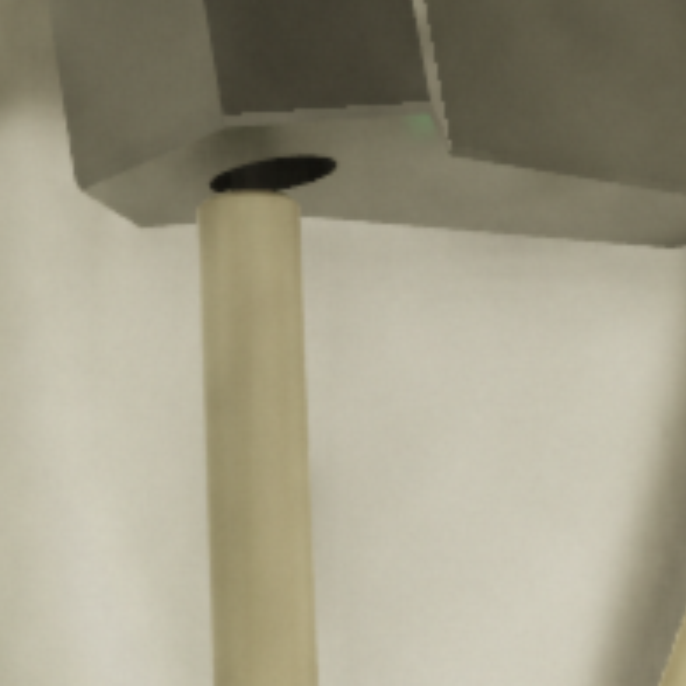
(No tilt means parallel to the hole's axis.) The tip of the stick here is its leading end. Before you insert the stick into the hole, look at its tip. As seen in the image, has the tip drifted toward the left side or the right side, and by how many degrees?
The right side, 7 degrees

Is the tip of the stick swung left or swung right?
It's swung right.

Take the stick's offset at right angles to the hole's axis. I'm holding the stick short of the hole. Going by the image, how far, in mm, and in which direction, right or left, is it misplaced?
1.6 mm, left

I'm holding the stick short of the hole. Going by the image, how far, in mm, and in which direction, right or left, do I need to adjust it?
1.6 mm, right

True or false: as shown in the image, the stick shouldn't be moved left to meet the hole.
True

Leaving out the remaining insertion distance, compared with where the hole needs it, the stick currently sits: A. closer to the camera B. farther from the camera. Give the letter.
A

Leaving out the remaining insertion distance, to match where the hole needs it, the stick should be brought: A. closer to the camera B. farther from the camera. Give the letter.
B

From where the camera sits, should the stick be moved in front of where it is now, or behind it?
behind
